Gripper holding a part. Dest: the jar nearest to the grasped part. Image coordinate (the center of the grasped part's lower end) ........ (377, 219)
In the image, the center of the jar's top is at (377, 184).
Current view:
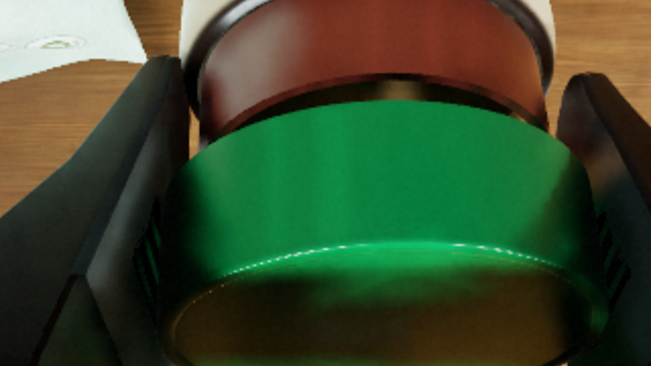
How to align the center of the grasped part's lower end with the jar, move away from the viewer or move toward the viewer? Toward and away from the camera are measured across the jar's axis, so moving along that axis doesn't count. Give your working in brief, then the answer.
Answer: Leading end at (377, 219), jar at (377, 184)
Gap along the axis ≈ 8.0 mm
Pushed straight on, it lands at (374, 176)
Its miss has a component of 7.6 px toward the viewer
Scale that way ≈ 3.16 px/mm
Offset = 7.6 / 3.16 = 2.4 mm
Final answer: away
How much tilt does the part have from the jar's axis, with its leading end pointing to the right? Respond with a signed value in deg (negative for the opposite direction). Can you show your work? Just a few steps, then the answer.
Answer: Leading end at (377, 219)
20 mm back along its center line: (384, 339)
If it were straight, that would be at (386, 337)
The difference has a component of 2.2 px to the left
At about 6.76 px/mm, that's 2.2 / 6.76 = 0.3 mm
Its back end leans asin(0.3 / 20) = 1° that way, so its leading end points to the right
Final answer: 1
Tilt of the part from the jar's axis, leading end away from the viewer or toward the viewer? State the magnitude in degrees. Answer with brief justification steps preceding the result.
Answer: If it were straight, the part would be seen about 61° from end-on
It's seen about 63° from end-on
Its back end leans 63 - 61 = 2° away from the viewer, so its leading end points toward the viewer
Final answer: 2° toward
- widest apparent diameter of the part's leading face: 429 px
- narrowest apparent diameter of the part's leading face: 199 px
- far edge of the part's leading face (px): (383, 299)
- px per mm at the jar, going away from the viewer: 3.1
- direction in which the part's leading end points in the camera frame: [-0.05, -0.86, 0.51]
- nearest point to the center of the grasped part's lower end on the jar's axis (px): (380, 226)
